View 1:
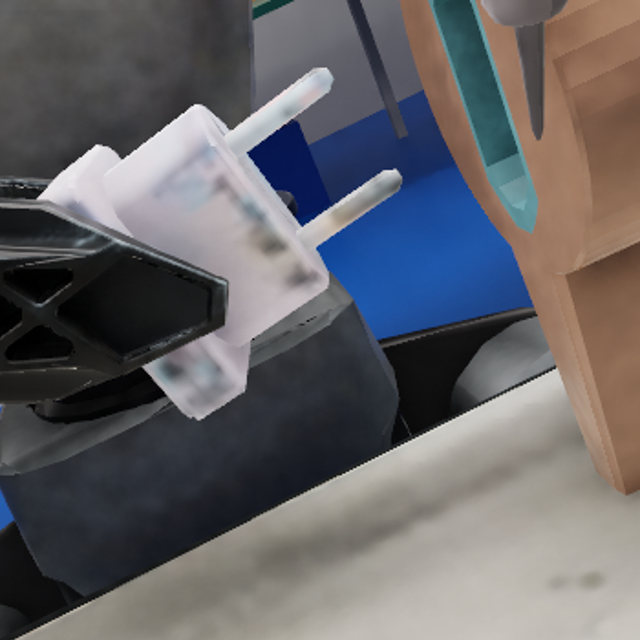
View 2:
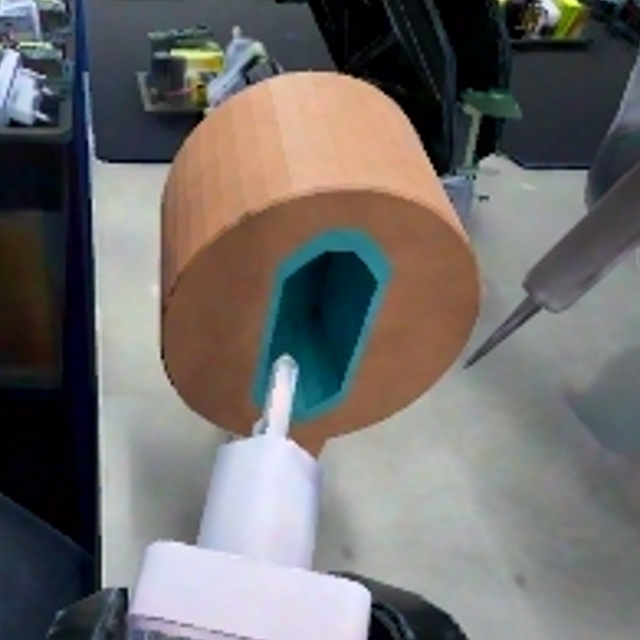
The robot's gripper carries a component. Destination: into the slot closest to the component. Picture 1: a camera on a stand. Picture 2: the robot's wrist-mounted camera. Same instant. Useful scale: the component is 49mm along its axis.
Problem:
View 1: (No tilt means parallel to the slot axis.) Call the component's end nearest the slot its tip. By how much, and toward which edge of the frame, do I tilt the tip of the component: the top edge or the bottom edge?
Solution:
11° toward the bottom edge
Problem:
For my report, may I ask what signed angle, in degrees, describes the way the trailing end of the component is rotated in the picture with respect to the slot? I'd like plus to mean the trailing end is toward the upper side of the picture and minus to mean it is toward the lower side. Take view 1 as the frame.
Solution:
-11°
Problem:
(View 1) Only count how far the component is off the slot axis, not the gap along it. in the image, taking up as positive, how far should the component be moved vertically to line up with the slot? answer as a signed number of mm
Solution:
-3 mm
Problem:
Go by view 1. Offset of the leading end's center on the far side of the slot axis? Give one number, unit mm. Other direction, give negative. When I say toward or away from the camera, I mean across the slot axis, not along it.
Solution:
9
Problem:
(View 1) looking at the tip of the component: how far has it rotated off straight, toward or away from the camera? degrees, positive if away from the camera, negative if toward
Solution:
-15°
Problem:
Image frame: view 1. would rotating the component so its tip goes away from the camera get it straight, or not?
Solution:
yes
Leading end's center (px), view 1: (365, 125)
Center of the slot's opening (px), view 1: (480, 92)
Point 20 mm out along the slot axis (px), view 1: (352, 152)
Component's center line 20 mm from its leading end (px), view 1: (260, 200)
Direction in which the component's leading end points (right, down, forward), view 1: [0.80, -0.52, -0.30]
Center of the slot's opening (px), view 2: (314, 340)
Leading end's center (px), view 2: (275, 392)
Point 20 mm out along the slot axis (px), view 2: (331, 418)
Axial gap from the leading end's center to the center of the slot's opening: 15 mm
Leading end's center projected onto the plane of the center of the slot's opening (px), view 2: (266, 334)
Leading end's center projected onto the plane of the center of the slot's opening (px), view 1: (456, 83)
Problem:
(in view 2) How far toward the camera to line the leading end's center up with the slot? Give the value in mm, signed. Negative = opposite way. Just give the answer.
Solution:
-4
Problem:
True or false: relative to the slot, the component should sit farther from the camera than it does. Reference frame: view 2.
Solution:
True
